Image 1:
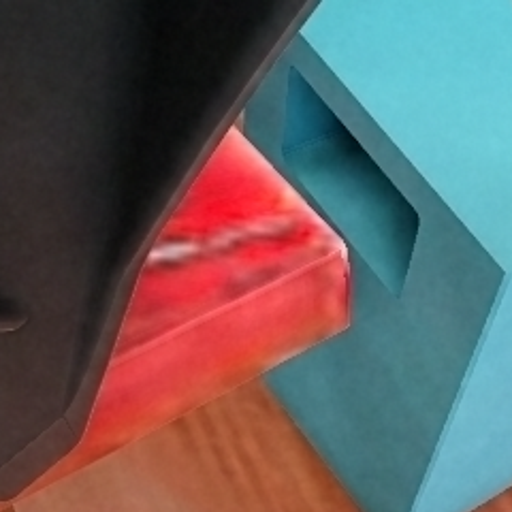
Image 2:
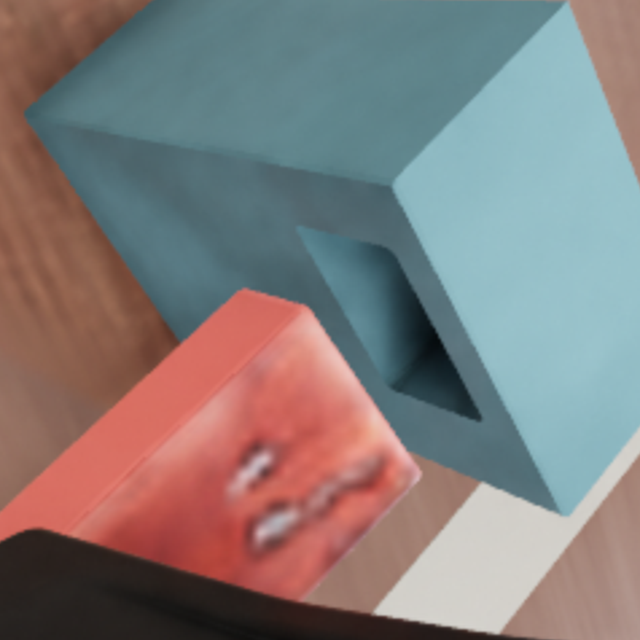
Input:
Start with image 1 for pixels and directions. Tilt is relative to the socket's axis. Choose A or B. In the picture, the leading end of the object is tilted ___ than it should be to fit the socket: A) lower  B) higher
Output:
B

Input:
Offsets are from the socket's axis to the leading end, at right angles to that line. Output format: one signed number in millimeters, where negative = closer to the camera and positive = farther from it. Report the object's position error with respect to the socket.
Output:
1.0

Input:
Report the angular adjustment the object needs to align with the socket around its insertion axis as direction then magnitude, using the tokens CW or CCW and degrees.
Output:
CW 8.3

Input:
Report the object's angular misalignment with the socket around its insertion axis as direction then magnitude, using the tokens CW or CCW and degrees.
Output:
CCW 8.3

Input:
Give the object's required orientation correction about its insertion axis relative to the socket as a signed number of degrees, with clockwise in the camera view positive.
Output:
8.3°

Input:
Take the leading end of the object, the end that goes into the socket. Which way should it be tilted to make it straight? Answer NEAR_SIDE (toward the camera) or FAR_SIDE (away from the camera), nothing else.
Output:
FAR_SIDE

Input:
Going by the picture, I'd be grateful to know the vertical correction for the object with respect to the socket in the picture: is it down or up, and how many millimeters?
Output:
Up, 1.8 mm
